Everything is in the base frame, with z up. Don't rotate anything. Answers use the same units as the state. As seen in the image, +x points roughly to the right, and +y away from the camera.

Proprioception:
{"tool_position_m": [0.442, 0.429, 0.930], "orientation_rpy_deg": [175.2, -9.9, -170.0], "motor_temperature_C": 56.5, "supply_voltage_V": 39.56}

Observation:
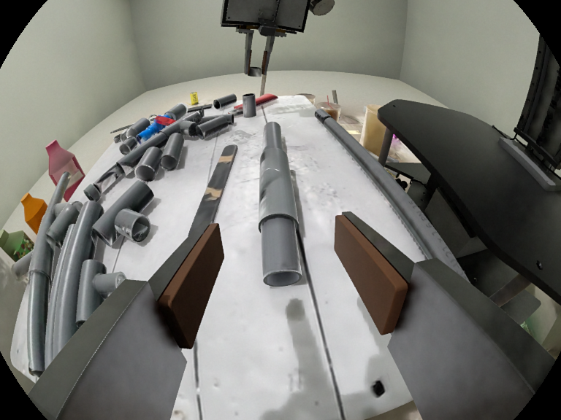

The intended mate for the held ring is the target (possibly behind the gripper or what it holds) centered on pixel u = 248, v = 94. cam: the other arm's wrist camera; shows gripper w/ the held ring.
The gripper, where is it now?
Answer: [0.442, 0.429, 0.930]

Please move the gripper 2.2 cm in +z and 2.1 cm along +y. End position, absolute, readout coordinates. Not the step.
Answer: [0.442, 0.450, 0.952]
